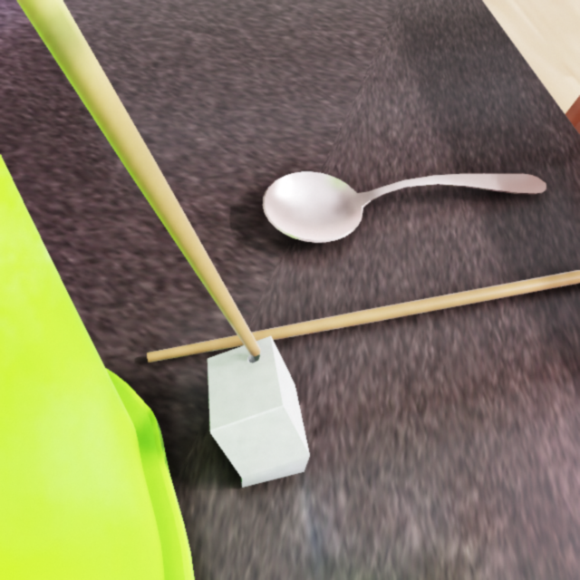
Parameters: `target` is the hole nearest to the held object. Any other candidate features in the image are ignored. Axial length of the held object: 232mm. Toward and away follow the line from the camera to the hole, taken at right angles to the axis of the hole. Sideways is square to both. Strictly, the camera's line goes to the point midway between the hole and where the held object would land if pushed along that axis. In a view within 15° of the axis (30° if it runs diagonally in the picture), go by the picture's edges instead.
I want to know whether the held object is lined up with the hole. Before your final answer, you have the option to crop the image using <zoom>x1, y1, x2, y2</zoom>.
<zoom>190, 280, 290, 380</zoom>
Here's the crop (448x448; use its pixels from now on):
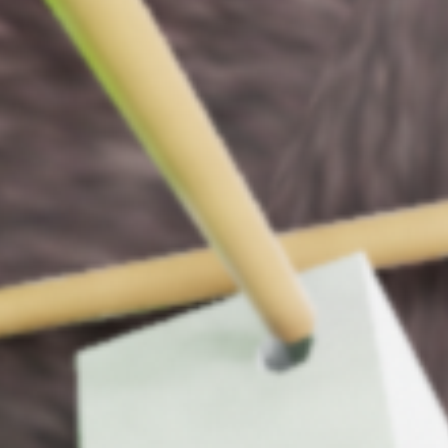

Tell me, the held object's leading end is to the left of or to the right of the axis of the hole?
right

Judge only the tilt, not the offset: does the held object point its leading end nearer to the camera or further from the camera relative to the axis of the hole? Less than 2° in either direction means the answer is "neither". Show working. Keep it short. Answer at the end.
If it were straight, the held object would be seen about 49° from end-on
It's seen about 30° from end-on
Its rear end leans 49 - 30 = 19° nearer to the camera, so its leading end points further from the camera
Answer: further
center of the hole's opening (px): [284, 349]
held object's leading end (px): [292, 320]
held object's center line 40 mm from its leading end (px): [152, 91]
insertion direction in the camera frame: [0.32, 0.73, 0.60]
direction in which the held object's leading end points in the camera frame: [0.21, 0.51, 0.83]
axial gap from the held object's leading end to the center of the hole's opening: 1.7 mm
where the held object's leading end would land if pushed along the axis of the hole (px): [299, 333]
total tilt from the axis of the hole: 19°
